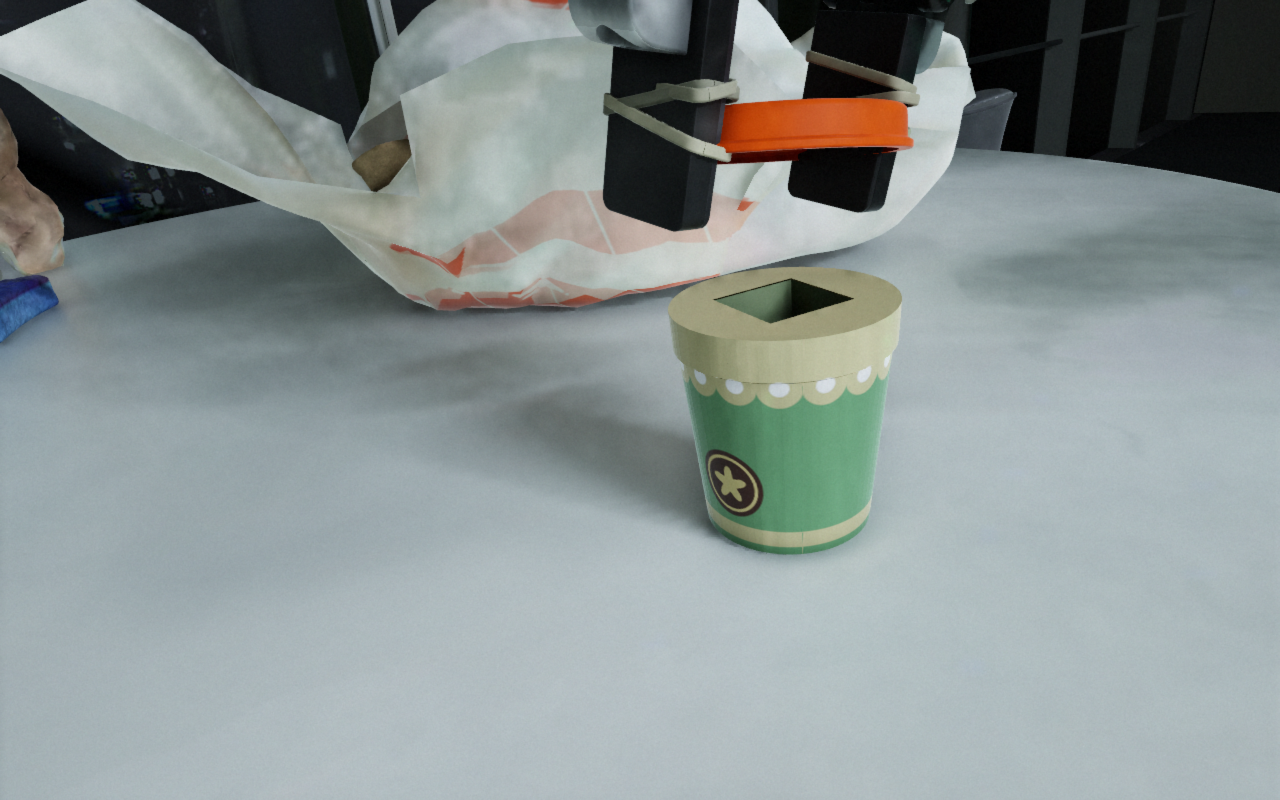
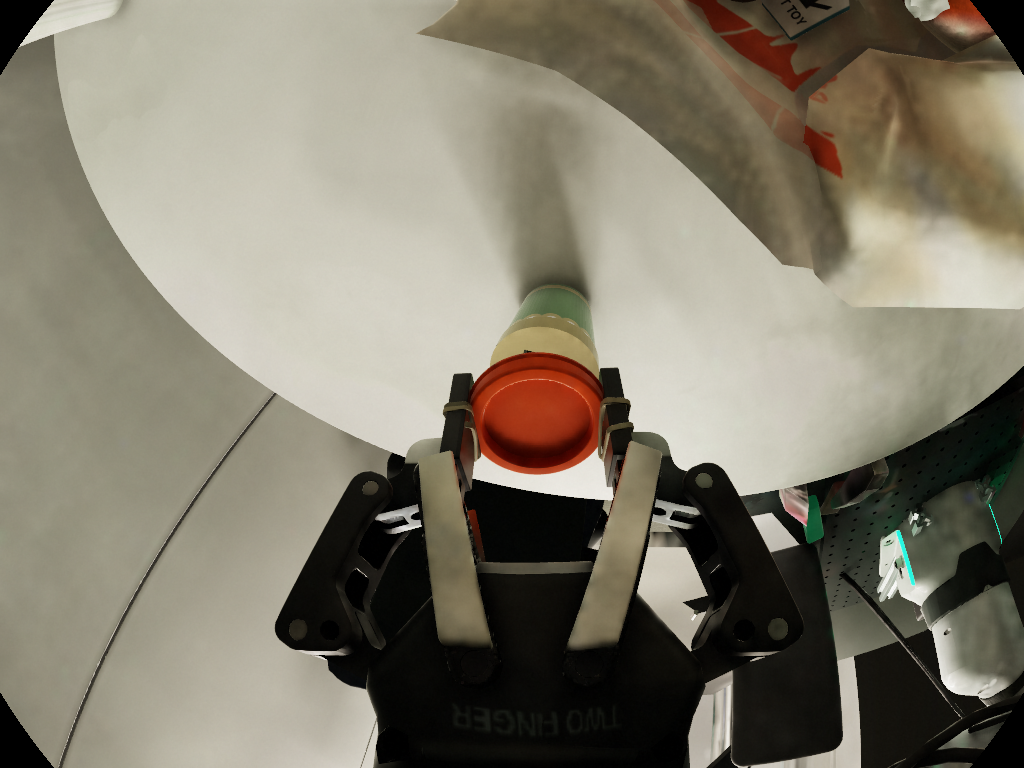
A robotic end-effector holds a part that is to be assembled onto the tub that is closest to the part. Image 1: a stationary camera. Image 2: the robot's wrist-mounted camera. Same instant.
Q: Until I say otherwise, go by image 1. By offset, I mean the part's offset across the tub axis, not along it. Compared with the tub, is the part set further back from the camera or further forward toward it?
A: Further back

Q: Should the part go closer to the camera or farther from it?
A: Closer

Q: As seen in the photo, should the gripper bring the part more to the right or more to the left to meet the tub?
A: It should bring it more to the right.

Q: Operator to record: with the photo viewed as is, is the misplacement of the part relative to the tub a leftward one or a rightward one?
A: Leftward

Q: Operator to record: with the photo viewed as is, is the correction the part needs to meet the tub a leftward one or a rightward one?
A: Rightward

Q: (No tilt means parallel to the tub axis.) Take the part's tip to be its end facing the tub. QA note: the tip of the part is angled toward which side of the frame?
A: Left

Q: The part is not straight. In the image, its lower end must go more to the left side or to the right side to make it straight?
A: right

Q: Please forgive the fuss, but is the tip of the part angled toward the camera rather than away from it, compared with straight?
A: Yes

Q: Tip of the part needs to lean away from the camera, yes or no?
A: Yes
